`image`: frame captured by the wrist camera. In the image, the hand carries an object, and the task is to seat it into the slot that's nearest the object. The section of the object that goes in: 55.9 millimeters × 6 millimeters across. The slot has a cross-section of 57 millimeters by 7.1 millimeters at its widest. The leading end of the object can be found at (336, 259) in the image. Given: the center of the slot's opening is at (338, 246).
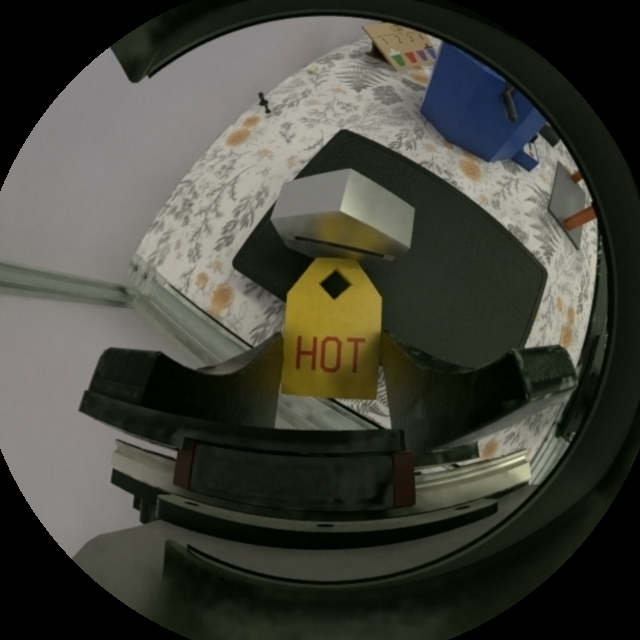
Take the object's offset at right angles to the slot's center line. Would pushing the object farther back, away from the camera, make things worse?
Yes

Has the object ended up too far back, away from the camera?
Yes

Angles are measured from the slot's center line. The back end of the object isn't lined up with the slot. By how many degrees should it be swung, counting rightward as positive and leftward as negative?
-9.7°

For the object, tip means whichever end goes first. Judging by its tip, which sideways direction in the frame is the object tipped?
Left

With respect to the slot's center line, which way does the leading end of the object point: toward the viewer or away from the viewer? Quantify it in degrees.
Away, 5.3°

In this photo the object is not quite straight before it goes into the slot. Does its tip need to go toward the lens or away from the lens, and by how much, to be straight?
Toward the lens, 5.3°
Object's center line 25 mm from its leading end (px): (334, 294)
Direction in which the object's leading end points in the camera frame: [0.06, -0.99, 0.12]
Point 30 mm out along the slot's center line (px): (327, 292)
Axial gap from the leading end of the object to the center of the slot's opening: 3.4 mm
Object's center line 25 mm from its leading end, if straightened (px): (327, 294)
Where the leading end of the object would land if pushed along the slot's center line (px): (337, 255)
